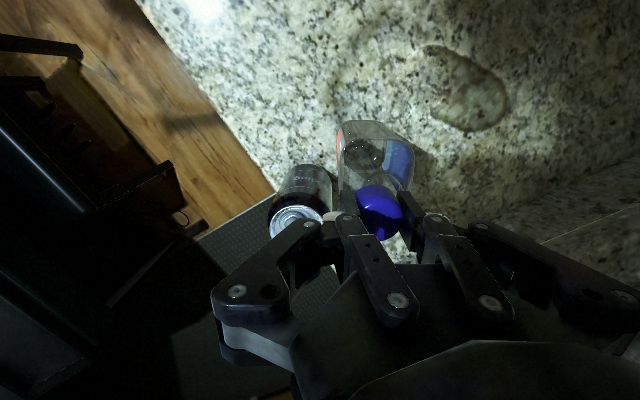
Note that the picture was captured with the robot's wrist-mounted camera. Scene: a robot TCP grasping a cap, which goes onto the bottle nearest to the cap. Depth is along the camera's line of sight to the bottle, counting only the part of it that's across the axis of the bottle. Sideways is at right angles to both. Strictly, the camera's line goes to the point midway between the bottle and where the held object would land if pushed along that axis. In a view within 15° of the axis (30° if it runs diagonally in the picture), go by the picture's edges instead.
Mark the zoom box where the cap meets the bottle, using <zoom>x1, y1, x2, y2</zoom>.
<zoom>300, 150, 440, 290</zoom>
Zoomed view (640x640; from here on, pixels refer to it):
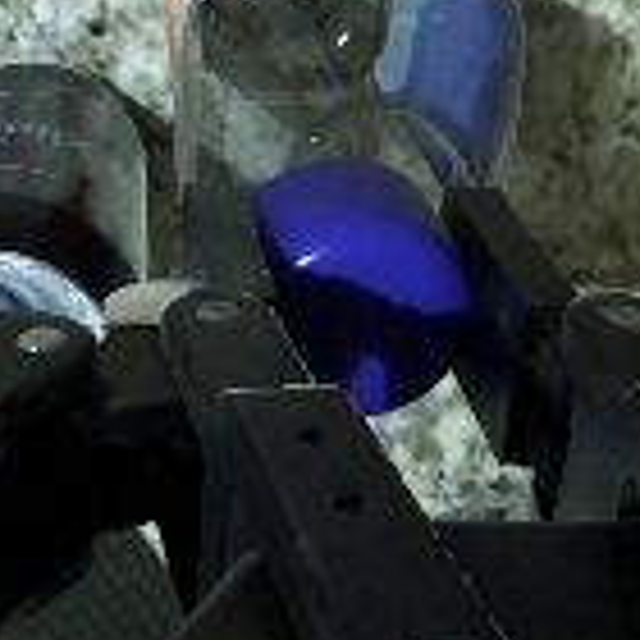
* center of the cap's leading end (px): [330, 257]
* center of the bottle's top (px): [396, 221]
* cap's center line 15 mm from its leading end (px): [352, 314]
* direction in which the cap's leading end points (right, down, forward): [-0.02, -0.48, 0.88]
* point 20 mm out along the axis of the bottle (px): [425, 281]
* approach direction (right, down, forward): [0.03, -0.41, 0.91]
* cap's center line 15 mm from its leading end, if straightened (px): [347, 306]
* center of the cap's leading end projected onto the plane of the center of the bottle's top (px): [317, 219]
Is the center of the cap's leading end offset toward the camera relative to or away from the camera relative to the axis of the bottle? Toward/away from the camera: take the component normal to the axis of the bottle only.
toward
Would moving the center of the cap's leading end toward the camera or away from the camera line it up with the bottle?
away
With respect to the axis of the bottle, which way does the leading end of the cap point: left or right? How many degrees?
1 deg left
